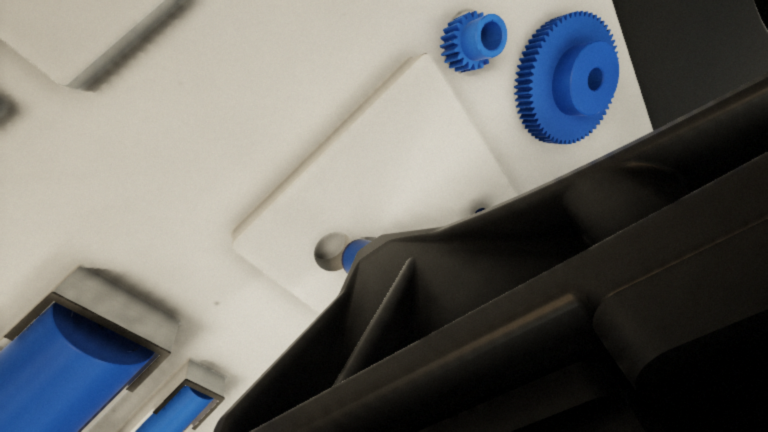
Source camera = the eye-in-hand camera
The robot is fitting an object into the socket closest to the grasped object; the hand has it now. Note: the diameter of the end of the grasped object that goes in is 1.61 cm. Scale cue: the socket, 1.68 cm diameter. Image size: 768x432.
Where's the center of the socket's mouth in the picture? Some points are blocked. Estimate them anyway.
[334, 252]
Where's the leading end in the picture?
[359, 258]
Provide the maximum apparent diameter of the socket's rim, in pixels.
42
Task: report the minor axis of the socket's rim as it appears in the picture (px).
37
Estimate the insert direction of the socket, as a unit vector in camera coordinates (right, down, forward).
[-0.39, -0.26, 0.88]
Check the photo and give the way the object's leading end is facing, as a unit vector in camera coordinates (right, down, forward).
[-0.47, -0.02, 0.88]
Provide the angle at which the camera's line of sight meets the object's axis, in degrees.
25
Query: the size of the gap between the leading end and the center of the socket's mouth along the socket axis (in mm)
3.2
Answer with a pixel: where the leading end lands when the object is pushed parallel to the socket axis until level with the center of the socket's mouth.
[356, 255]
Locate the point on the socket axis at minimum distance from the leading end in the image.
[337, 255]
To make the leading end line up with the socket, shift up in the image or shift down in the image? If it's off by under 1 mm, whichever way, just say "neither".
Up
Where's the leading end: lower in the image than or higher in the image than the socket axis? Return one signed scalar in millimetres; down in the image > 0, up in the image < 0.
3.0
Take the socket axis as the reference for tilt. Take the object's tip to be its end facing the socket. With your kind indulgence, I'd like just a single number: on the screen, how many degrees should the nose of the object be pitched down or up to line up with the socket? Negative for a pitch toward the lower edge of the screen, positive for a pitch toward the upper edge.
+13°
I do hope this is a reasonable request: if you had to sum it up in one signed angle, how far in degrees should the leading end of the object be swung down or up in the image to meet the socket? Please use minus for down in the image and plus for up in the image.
+13°
